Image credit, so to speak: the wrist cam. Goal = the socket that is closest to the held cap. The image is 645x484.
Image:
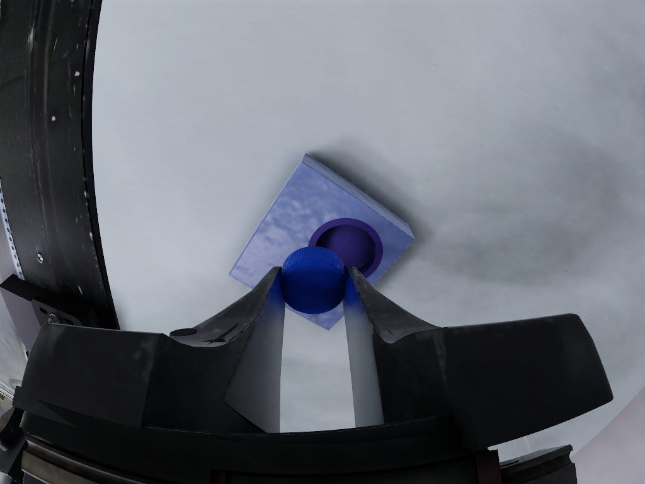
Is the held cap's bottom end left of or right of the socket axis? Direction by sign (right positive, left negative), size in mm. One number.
-15.6
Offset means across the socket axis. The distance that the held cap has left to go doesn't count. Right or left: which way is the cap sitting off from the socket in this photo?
left
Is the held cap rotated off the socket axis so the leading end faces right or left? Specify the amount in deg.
Left, 3°
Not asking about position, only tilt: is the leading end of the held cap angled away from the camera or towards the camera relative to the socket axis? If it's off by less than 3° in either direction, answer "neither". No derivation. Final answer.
neither
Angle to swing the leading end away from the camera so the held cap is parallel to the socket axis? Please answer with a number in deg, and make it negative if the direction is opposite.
0
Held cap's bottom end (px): [313, 274]
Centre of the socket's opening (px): [345, 252]
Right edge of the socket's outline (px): [375, 254]
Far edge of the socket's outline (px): [343, 278]
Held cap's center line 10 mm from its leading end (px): [313, 286]
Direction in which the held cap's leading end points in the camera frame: [-0.01, -0.45, 0.89]
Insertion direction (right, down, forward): [0.04, -0.46, 0.89]
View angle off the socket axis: 29°
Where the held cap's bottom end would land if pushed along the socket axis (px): [316, 251]
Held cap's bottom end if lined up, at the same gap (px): [346, 276]
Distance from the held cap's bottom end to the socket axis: 15.6 mm
